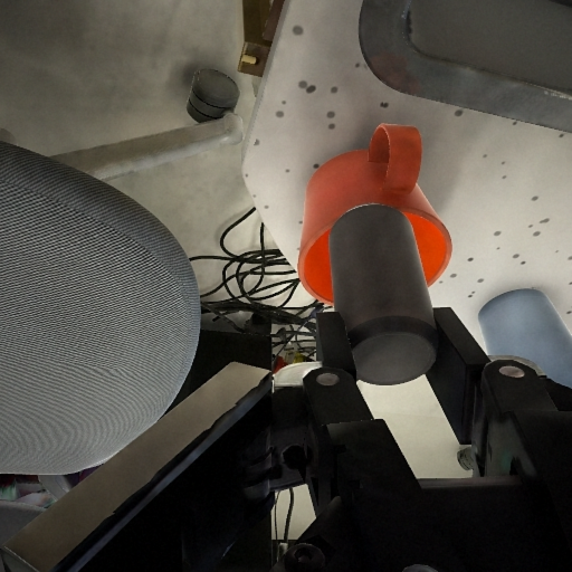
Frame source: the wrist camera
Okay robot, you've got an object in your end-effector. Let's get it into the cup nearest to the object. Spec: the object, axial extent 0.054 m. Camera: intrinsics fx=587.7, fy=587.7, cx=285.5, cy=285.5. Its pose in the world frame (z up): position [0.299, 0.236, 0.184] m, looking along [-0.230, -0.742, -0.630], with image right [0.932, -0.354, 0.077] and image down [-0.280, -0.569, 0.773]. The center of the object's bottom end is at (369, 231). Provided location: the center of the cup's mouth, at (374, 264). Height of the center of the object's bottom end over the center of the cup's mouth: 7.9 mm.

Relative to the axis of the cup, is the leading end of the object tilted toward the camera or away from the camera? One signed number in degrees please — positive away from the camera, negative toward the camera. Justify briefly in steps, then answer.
If it were straight, the object would be seen about 47° from end-on
It's seen about 40° from end-on
Its back end leans 47 - 40 = 7° toward the camera, so its leading end points away from the camera
Final answer: 7
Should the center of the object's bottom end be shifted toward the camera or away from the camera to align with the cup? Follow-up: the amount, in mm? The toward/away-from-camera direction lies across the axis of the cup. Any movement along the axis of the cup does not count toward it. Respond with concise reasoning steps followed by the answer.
Leading end at (369, 231), cup at (374, 264)
Gap along the axis ≈ 7.9 mm
Pushed straight in, it lands at (365, 214)
Its miss has a component of 50.2 px toward the camera
Scale that way ≈ 1.87 px/mm
Offset = 50.2 / 1.87 = 26.8 mm
Final answer: Away, 26.8 mm
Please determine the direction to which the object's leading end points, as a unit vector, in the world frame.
[0.03, -0.12, -0.99]
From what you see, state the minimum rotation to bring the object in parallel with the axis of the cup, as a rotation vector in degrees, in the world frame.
[7, 2, 0]
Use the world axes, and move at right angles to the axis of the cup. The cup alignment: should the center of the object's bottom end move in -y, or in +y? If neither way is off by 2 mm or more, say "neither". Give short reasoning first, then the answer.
Move right ≈ -0.7 mm, along [1.00, -0.10, 0.00]
Move away from the camera ≈ 26.9 mm, along [-0.10, -1.00, 0.00]
y: -0.7 × -0.1 + 26.9 × -1.0 = -26.8 mm
Final answer: -y
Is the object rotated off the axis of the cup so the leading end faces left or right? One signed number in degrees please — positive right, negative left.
2
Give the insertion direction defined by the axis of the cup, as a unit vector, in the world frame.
[0.00, 0.00, -1.00]
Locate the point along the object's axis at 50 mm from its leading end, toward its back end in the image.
(389, 348)
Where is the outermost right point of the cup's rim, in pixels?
(446, 247)
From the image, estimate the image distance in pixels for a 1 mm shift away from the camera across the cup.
1.7
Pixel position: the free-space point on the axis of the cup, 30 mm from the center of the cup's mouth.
(389, 329)
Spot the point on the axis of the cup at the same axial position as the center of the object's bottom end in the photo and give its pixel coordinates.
(378, 280)
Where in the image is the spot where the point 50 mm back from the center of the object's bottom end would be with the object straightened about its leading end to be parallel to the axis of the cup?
(399, 359)
